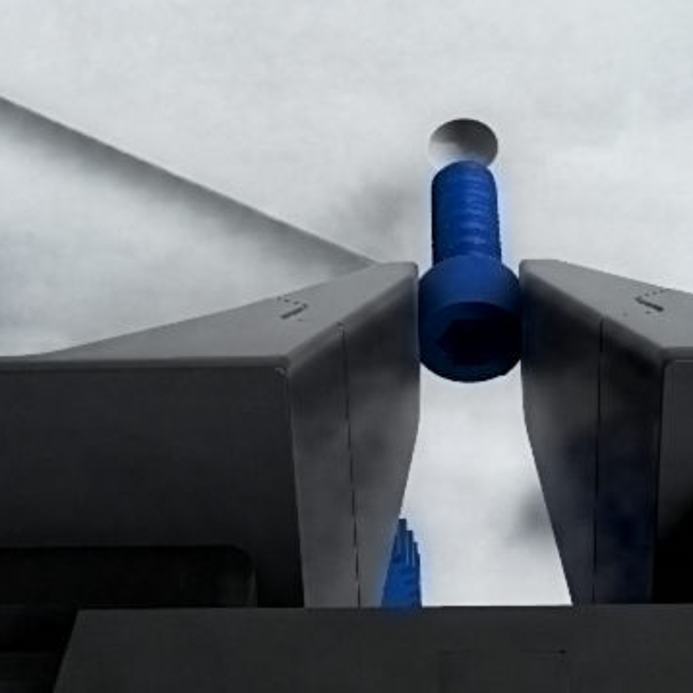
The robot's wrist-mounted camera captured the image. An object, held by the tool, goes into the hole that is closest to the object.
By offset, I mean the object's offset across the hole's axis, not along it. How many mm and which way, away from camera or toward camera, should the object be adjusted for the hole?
4 mm away from the camera.

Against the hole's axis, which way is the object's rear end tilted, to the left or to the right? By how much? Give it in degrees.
1° left

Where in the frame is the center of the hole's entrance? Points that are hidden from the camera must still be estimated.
(462, 148)

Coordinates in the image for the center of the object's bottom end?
(463, 187)

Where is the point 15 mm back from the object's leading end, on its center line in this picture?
(467, 266)

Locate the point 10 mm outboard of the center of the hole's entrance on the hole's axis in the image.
(466, 195)

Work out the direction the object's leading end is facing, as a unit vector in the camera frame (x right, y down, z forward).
[0.02, -0.69, 0.72]

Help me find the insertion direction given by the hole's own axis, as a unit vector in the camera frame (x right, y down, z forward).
[0.00, -0.69, 0.72]

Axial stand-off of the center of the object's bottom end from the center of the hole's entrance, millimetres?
14 mm

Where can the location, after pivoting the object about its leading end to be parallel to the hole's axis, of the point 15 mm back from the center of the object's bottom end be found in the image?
(469, 266)
